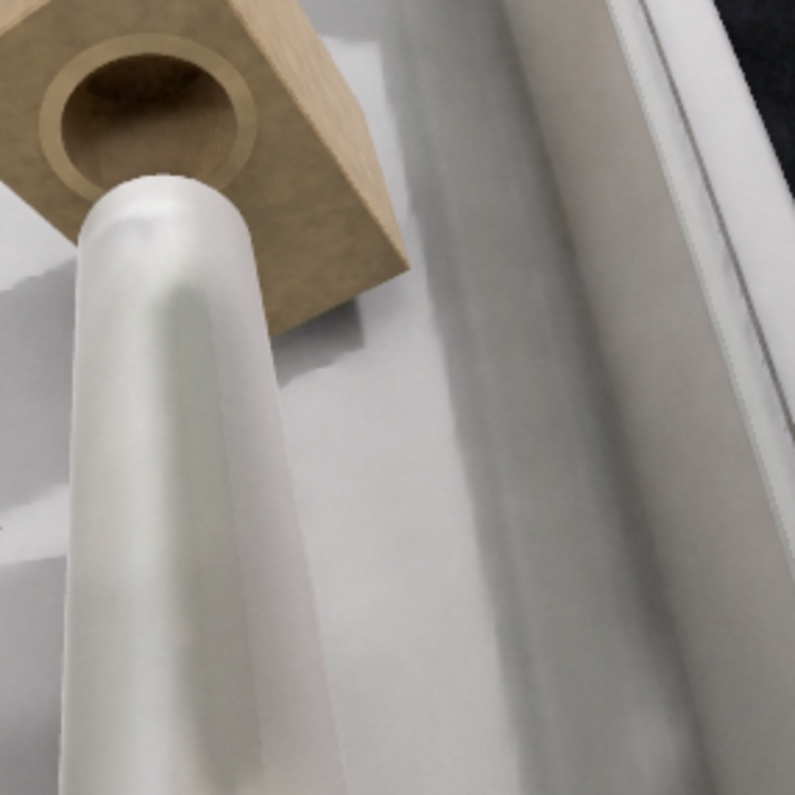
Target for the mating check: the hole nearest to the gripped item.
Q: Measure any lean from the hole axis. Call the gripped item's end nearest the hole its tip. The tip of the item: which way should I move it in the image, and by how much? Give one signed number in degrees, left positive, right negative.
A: 2.6°
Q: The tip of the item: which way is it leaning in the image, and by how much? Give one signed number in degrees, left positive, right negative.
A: -2.6°
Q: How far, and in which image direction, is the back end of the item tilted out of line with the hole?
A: 2.6° to the left
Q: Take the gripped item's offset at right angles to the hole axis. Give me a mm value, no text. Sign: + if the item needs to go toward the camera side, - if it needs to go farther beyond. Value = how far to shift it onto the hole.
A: 6.8
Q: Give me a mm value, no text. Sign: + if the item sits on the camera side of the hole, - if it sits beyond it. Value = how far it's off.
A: -6.8
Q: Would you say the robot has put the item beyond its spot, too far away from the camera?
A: Yes
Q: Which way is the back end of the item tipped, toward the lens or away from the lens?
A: Toward the lens
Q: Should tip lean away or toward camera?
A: toward
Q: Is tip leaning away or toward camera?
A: away
